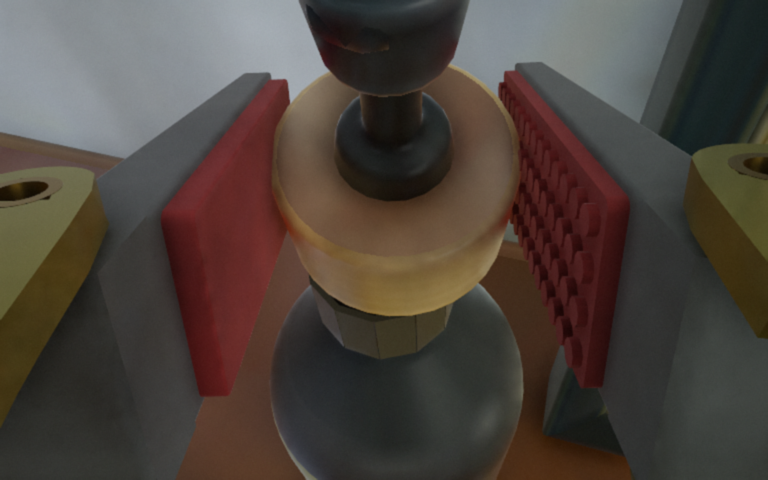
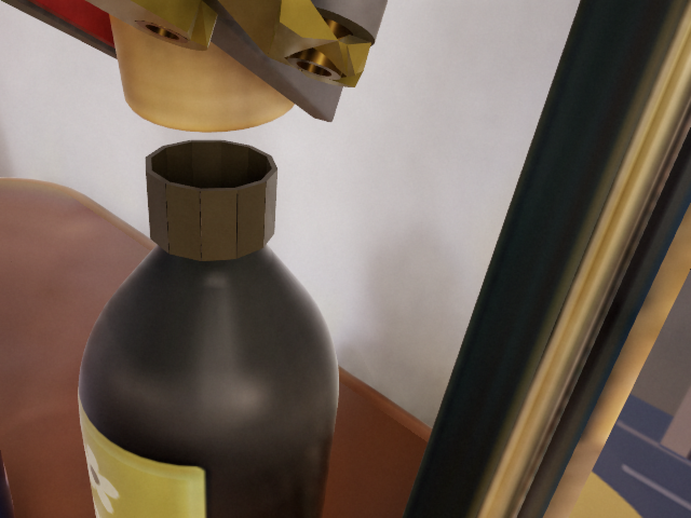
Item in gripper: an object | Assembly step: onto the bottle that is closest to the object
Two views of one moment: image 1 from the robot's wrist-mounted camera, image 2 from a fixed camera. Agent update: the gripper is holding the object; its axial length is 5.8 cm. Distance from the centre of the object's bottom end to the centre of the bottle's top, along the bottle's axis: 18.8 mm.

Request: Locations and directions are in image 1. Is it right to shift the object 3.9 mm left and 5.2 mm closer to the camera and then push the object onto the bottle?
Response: Not yet. That move goes the wrong way. Swing the object's tail end 8° farther from the camera, pivoting on its leading end. Move the object 3.9 mm left and 5.2 mm farther from the camera. Then guide it straight on.
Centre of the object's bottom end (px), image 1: [397, 218]
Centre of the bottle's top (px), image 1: [380, 252]
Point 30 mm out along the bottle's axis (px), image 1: [369, 156]
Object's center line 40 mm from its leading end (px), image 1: [389, 64]
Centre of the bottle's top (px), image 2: [211, 163]
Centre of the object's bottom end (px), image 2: [214, 94]
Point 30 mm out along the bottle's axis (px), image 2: [210, 35]
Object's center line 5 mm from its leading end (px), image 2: [212, 72]
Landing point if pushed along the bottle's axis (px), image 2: [215, 173]
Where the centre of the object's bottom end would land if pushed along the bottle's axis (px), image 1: [401, 272]
